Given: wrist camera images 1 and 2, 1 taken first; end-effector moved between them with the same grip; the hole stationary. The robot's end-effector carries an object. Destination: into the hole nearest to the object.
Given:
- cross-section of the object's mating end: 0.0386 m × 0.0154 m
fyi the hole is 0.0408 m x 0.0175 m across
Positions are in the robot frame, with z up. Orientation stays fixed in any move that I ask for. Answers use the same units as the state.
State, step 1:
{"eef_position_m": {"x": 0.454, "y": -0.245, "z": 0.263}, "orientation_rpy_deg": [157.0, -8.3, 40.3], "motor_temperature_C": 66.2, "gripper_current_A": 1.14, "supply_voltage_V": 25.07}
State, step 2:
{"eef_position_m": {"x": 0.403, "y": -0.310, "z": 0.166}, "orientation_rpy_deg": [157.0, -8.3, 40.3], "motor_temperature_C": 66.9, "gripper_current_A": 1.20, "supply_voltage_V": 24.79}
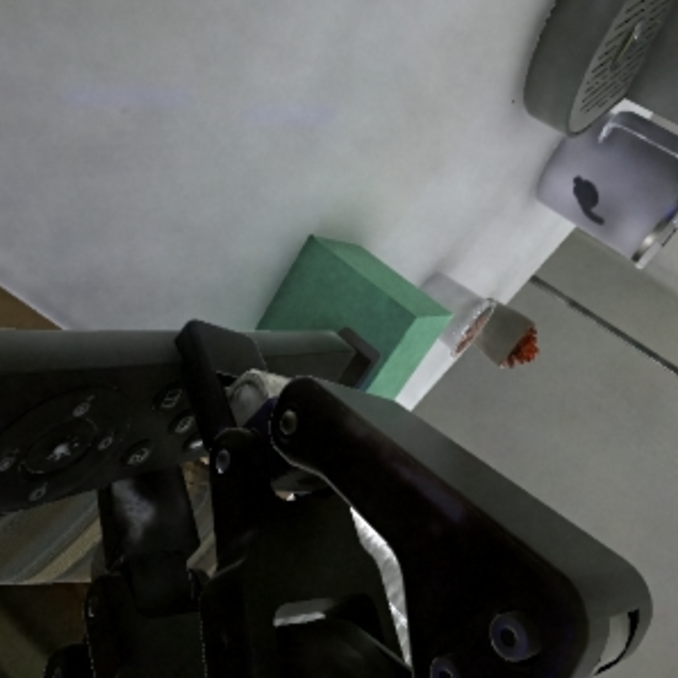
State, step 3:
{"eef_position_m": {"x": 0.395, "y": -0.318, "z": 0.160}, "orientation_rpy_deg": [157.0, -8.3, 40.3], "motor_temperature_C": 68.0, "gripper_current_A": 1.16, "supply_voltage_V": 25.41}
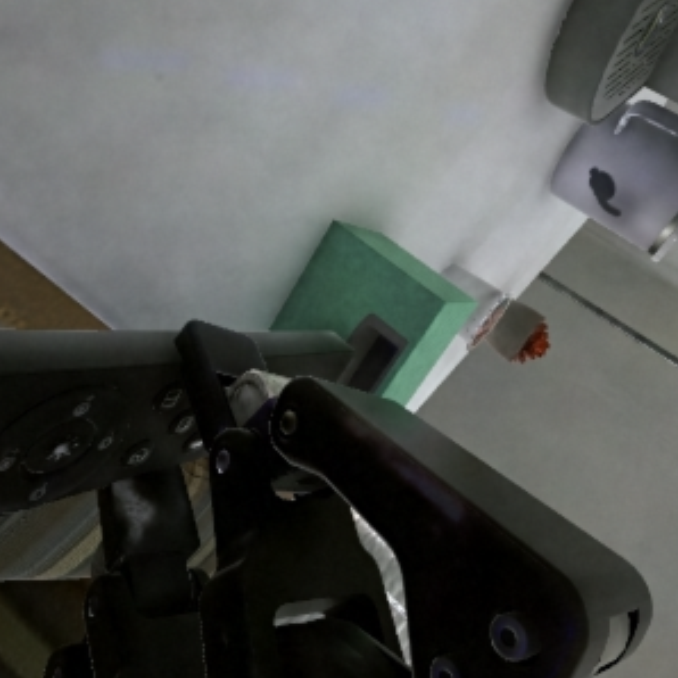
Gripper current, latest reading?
1.16 A

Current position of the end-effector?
{"x": 0.395, "y": -0.318, "z": 0.160}

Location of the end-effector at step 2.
{"x": 0.403, "y": -0.310, "z": 0.166}
